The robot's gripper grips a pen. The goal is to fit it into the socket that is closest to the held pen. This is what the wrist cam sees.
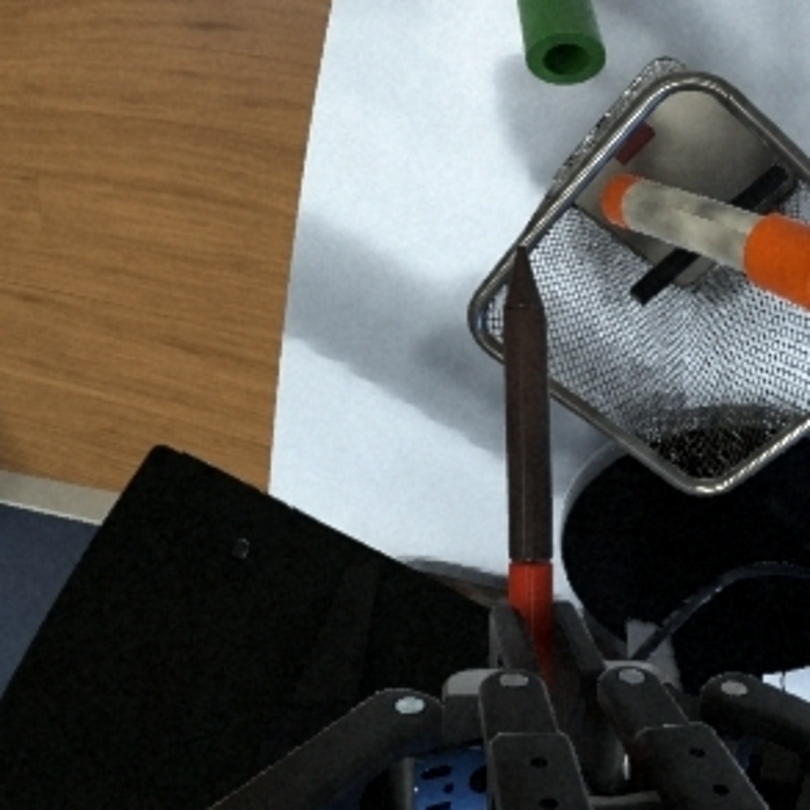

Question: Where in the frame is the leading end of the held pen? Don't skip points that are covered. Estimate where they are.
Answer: (521, 246)
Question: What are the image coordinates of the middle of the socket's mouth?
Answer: (566, 59)
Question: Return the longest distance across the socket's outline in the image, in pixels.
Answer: 47 px
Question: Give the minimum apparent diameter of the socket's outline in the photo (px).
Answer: 31 px
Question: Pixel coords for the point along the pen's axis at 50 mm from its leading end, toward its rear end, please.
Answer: (528, 453)
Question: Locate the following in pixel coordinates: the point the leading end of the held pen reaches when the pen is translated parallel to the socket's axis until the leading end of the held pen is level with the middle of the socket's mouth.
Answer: (503, 65)
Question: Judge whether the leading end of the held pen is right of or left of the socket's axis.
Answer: Left
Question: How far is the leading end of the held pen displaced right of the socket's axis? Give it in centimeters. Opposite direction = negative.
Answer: -1.74
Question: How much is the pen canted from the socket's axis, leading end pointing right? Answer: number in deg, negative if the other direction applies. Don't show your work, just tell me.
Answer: 3
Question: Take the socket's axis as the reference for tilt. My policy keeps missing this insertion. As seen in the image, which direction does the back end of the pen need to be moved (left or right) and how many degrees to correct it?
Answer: Right, 3 degrees
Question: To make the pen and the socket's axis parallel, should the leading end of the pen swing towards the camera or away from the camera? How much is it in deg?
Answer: Away, 12°
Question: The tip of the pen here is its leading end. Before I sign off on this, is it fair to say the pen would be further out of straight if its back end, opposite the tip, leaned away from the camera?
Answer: Yes
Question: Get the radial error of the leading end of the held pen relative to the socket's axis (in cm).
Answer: 1.74 cm
